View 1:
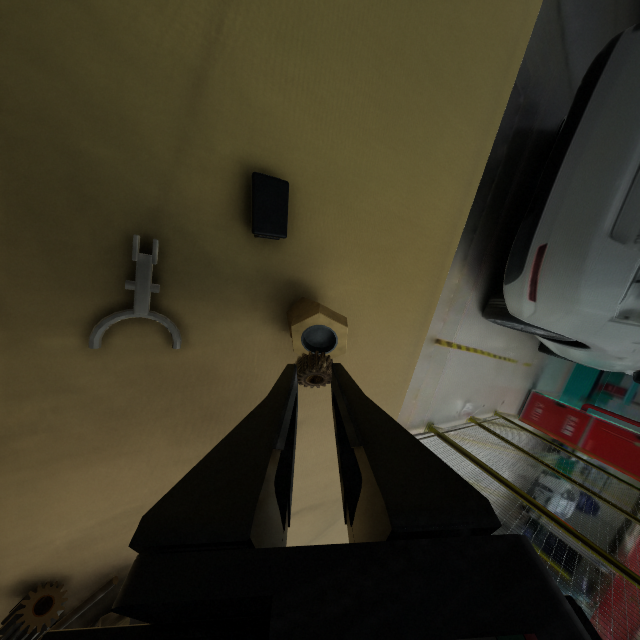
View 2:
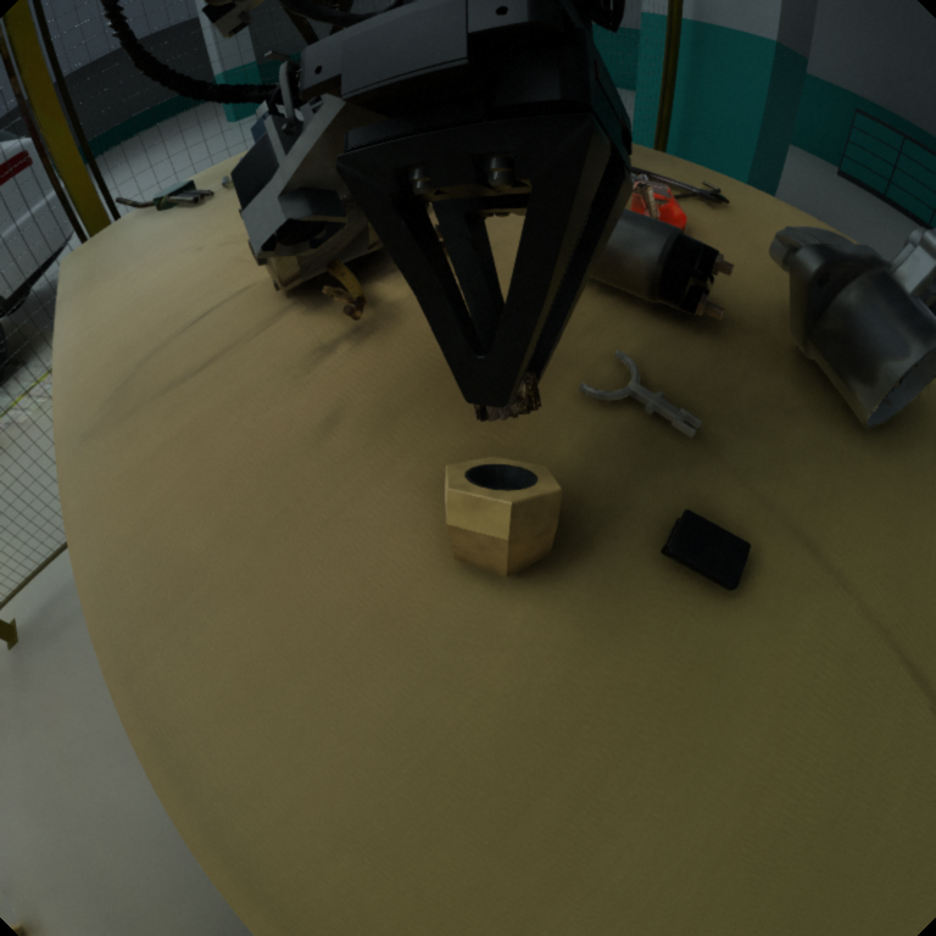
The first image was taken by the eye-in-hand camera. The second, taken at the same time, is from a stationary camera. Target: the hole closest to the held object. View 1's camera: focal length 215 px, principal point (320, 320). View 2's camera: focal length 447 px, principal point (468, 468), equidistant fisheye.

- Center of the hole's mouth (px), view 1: (319, 340)
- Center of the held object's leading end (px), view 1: (314, 362)
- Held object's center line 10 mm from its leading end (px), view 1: (314, 378)
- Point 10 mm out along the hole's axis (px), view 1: (318, 350)
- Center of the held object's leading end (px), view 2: (509, 411)
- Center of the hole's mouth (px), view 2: (501, 476)
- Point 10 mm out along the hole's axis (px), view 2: (503, 446)
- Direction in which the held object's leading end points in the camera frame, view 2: [0.23, 0.93, 0.30]
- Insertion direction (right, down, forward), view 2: [-0.04, 0.94, 0.34]
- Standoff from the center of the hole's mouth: 0.0212 m
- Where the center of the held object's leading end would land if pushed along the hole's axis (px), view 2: (504, 474)
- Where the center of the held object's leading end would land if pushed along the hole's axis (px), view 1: (316, 339)
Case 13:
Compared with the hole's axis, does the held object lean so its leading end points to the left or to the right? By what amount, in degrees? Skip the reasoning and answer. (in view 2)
Right, 15.5°
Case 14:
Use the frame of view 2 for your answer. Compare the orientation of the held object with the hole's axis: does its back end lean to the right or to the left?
Left
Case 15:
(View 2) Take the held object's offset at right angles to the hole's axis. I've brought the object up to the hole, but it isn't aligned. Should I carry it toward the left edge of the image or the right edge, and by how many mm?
The left edge, 1.1 mm
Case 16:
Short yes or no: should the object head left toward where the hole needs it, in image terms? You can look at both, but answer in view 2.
Yes
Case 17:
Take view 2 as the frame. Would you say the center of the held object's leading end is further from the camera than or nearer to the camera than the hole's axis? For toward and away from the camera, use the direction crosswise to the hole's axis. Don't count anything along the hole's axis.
Further
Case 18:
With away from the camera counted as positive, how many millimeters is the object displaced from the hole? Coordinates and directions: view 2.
1.5 mm
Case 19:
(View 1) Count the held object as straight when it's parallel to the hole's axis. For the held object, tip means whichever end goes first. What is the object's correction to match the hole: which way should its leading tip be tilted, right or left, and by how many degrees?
Right, 6.3 degrees
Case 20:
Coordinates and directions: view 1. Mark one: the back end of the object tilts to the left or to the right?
right
